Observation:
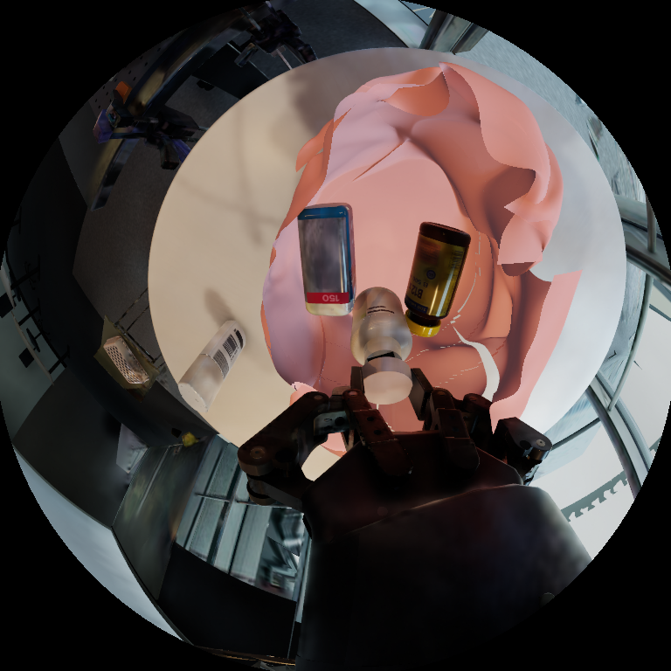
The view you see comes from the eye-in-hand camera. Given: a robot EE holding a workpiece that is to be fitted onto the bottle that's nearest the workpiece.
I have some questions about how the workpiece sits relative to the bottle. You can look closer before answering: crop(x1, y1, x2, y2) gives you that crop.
crop(330, 330, 430, 430)
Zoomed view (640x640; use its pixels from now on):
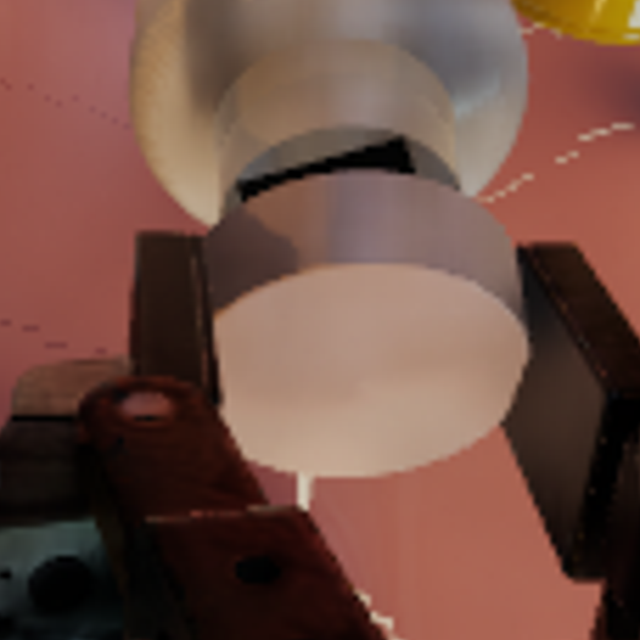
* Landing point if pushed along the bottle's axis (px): (342, 210)
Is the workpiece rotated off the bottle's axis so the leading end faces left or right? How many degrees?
Right, 0.7°
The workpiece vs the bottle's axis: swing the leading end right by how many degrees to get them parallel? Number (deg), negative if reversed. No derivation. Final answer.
-0.7
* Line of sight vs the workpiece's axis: 49.1°
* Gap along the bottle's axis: 13.9 mm
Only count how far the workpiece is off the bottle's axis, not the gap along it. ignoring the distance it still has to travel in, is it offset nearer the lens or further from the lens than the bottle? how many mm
nearer the lens, 1.9 mm
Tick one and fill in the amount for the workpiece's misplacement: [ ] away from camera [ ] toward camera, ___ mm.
Toward camera, 1.9 mm
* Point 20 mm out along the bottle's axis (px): (354, 341)
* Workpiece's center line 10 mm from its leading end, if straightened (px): (356, 354)
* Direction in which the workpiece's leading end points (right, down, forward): [0.09, -0.63, 0.77]
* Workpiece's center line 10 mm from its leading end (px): (356, 359)
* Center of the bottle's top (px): (343, 222)
